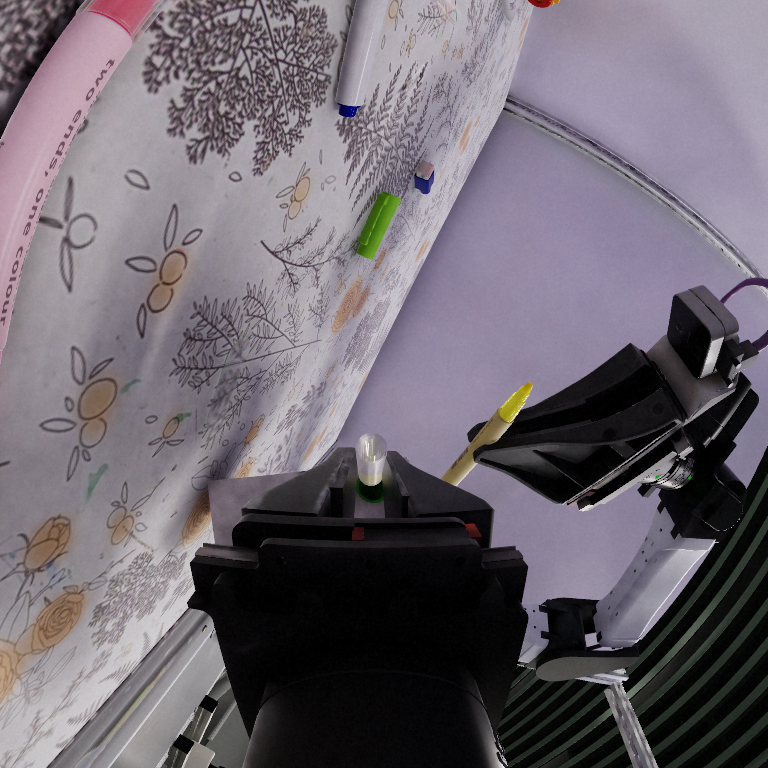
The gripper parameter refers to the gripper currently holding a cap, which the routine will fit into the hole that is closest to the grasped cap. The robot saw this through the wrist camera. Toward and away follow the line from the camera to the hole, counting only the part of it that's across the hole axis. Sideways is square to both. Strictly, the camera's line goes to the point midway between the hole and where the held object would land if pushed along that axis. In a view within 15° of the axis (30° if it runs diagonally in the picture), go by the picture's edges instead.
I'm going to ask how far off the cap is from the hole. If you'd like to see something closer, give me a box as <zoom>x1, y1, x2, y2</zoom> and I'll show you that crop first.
<zoom>320, 400, 440, 520</zoom>
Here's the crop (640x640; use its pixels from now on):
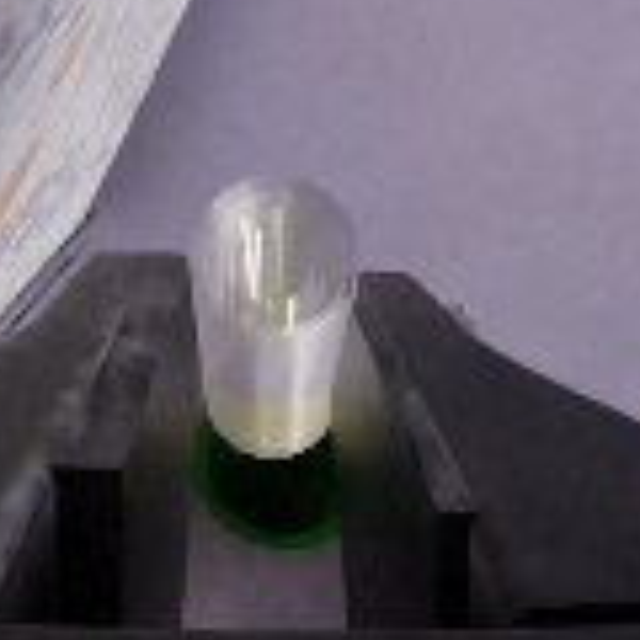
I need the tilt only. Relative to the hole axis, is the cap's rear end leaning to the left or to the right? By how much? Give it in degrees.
7 degrees left
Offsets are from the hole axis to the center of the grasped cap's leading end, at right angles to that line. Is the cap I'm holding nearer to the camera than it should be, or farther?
It's farther than it should be.
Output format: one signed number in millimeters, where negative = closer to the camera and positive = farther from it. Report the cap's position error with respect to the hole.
1.0
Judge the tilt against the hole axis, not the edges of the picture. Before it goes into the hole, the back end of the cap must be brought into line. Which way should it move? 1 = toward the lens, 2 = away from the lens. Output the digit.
2
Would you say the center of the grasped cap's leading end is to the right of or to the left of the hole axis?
left
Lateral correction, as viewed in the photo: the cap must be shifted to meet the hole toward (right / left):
Right
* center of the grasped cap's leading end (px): [271, 395]
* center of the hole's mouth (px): [278, 468]
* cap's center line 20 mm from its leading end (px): [272, 330]
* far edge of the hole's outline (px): [310, 414]
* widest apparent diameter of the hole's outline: 147 px
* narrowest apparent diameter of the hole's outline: 126 px
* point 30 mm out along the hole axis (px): [370, 321]
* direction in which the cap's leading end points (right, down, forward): [-0.04, 0.49, 0.87]
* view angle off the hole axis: 30 degrees
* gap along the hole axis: 9.5 mm
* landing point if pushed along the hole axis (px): [246, 439]
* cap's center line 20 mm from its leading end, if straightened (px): [331, 291]
